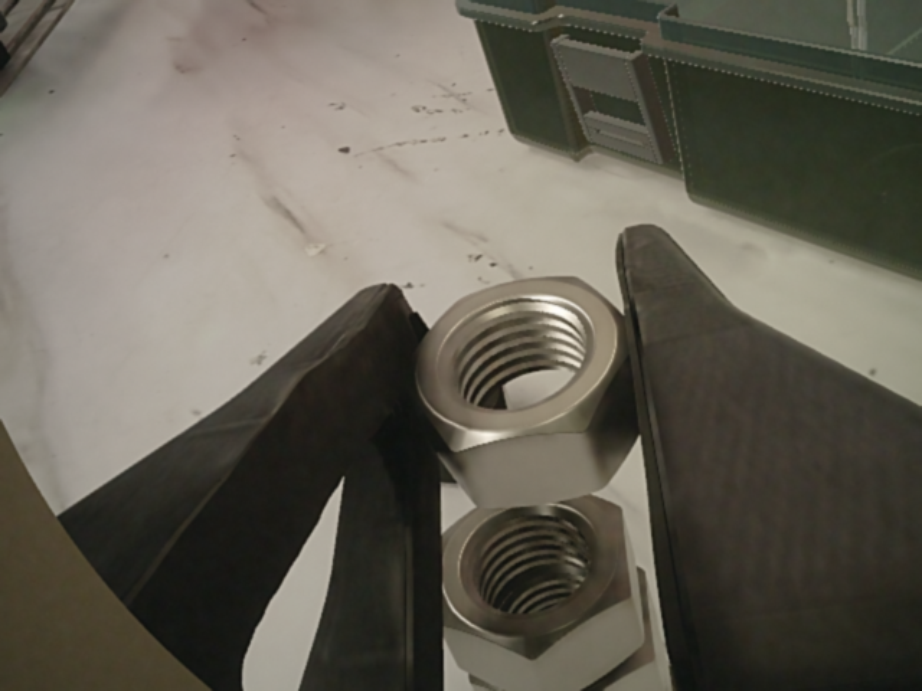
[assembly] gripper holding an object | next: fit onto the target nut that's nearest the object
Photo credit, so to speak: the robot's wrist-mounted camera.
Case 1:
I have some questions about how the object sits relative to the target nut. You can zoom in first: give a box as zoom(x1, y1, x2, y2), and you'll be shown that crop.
zoom(230, 141, 780, 691)
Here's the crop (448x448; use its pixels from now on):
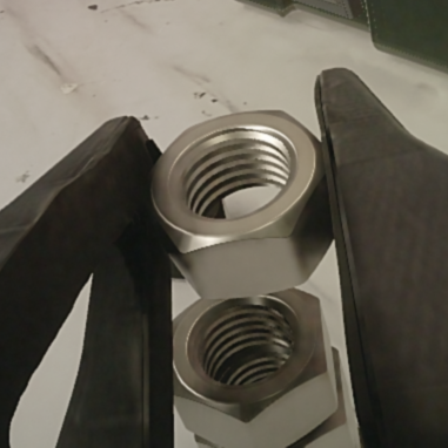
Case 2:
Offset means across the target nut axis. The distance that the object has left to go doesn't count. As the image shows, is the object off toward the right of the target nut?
Yes
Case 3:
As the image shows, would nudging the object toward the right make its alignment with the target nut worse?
Yes
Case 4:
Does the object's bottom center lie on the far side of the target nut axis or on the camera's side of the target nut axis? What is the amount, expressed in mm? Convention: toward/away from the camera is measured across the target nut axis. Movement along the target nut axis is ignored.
Far side, 3.5 mm
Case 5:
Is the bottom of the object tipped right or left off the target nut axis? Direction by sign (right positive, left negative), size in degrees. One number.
1
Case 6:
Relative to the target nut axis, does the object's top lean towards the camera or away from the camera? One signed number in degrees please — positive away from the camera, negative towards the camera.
-4
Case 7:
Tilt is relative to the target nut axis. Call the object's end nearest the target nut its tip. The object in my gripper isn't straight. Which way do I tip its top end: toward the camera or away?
Away from the camera.
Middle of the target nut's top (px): [241, 337]
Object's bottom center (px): [253, 230]
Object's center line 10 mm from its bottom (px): [235, 181]
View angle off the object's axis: 43°
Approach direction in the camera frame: [0.27, 0.74, 0.61]
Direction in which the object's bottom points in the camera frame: [0.28, 0.69, 0.67]
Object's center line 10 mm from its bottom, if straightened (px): [235, 177]
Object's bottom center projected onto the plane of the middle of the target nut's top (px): [277, 305]
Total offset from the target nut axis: 7.5 mm
